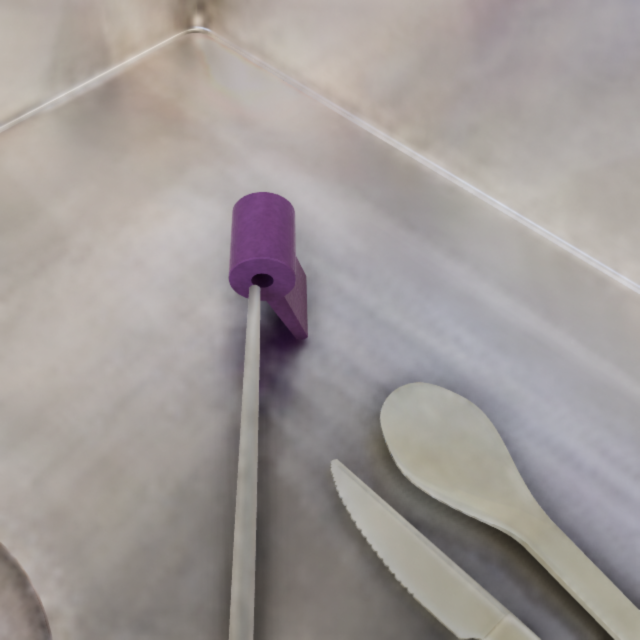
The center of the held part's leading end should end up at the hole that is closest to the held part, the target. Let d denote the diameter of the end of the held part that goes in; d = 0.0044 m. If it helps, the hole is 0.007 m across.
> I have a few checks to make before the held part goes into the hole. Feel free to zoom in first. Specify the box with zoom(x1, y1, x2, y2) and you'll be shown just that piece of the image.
zoom(210, 260, 310, 360)
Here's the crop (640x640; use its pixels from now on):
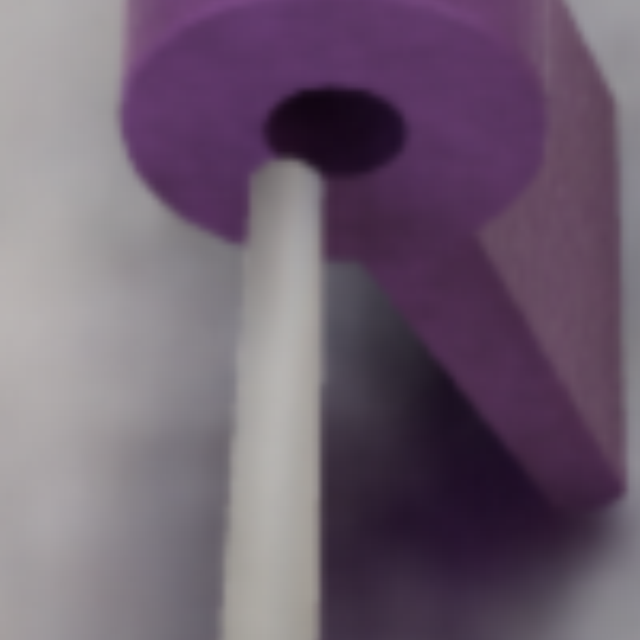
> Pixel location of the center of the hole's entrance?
(335, 132)
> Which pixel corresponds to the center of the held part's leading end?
(287, 171)
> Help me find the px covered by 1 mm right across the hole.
20.4
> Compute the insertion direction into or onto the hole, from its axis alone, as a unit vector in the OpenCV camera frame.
[-0.03, -0.81, 0.59]
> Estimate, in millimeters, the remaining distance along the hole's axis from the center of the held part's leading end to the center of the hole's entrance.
1.1 mm
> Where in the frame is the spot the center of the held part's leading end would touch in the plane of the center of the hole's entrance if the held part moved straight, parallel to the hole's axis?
(287, 154)
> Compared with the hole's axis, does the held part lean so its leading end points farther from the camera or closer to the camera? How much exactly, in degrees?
Closer, 5.0 degrees
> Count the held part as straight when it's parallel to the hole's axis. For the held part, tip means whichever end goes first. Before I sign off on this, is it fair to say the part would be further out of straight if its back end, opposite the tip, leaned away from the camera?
Yes
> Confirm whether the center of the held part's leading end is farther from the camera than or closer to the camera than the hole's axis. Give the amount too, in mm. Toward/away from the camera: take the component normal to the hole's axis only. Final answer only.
Farther, 1.8 mm
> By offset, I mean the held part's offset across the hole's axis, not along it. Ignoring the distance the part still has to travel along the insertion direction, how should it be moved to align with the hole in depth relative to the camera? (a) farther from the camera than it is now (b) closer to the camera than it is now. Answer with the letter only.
b
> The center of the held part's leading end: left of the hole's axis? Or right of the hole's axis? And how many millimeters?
Left, 2.3 mm
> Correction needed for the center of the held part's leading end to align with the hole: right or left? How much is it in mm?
Right, 2.3 mm
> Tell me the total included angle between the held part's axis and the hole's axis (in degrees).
5.0 degrees
